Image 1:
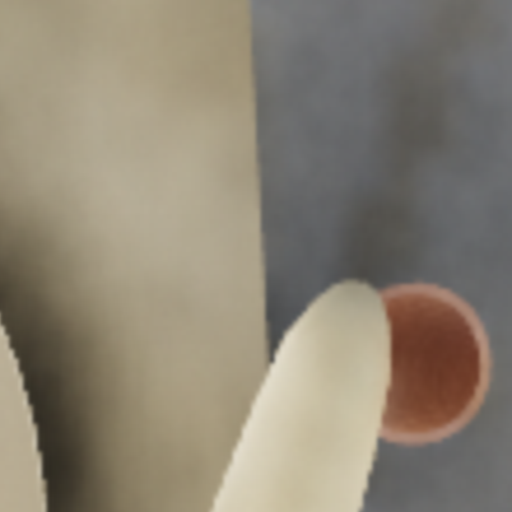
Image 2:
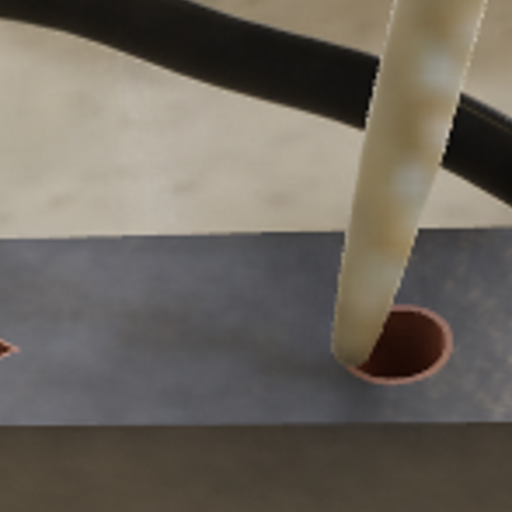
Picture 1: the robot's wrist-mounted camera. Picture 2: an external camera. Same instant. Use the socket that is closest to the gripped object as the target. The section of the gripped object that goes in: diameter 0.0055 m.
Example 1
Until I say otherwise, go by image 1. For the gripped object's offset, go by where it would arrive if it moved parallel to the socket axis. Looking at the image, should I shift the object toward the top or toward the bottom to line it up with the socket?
Shift it toward the bottom of the image.
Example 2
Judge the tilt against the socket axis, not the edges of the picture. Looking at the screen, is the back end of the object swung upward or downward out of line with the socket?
downward
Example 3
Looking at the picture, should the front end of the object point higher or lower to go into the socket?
lower
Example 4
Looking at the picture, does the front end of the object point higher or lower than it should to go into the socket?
higher
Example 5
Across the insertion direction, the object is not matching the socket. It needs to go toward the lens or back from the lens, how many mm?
Toward the lens, 3 mm.
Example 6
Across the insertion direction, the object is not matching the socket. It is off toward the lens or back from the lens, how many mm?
Back from the lens, 3 mm.
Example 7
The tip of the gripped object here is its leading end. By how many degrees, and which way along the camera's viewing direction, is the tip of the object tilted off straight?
18° away from the camera
